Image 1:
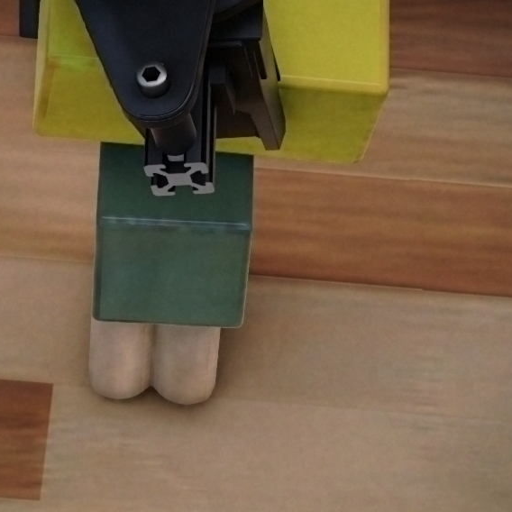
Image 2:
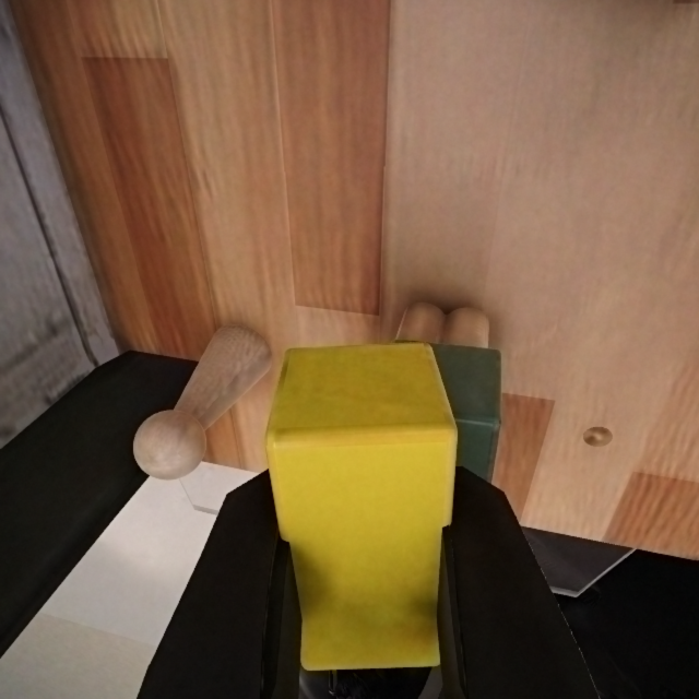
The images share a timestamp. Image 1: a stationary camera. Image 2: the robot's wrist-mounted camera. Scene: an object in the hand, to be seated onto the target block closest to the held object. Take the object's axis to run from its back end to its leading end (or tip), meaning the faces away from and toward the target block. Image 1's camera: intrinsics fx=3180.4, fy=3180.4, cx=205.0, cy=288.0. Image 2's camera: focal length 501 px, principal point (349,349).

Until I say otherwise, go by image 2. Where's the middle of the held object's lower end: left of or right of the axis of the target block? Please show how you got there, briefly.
Leading end at (362,461), target block at (429,460)
Gap along the axis ≈ 6.8 mm
Pushed straight on, it lands at (369,440)
Its miss has a component of 63.5 px left
Scale that way ≈ 4.35 px/mm
Offset = 63.5 / 4.35 = 14.6 mm
So: Left

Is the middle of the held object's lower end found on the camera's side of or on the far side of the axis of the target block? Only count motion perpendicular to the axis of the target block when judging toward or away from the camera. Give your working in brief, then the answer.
Image 2: leading end at (362,461), target block at (429,460)
Image 1: leading end at (199,84), target block at (176,165)
Let g be the gap along the axis, d the offset away from image 2's camera, and s the offset to the right in image 2
s ≈ -14.6 mm
In image 2 it looks 3.1 mm out along the axis: 0.72 g + 0.69 d + 0.06 s = 3.1
In image 1 it looks 3.1 mm across the axis (right is positive): -0.99 d - 0.13 s = 3.1
Solving: g = 6.7 mm, d = -1.2 mm
So: Camera's side

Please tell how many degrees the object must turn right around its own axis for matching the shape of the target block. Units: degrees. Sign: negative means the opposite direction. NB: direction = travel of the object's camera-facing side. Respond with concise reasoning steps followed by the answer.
Across its leading end, its midline runs from (298,463) to (427,458)
Matched to the target block, that would run from (298,462) to (427,459)
So it's rolled about 1° left
So: 1

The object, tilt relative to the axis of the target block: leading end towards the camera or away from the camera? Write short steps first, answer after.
If it were straight, the object would be seen about 48° from end-on
It's seen about 41° from end-on
Its back end leans 48 - 41 = 7° towards the camera, so its leading end points away from the camera
So: Away
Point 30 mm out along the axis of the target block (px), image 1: (185,50)
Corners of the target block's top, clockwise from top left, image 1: (102,102), (256,111), (253,230), (94,221)
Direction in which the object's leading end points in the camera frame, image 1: [-0.13, 0.42, 0.90]
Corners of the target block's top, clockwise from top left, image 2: (367,404), (503,422), (487,512), (369,491)
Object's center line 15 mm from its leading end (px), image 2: (364,512)
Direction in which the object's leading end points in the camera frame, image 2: [0.00, -0.48, 0.88]
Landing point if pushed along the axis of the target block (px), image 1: (197,109)

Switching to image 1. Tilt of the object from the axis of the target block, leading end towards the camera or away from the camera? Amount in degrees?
15 degrees away

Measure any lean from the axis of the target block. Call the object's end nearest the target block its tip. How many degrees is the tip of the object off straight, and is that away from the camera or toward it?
15°, away from the camera
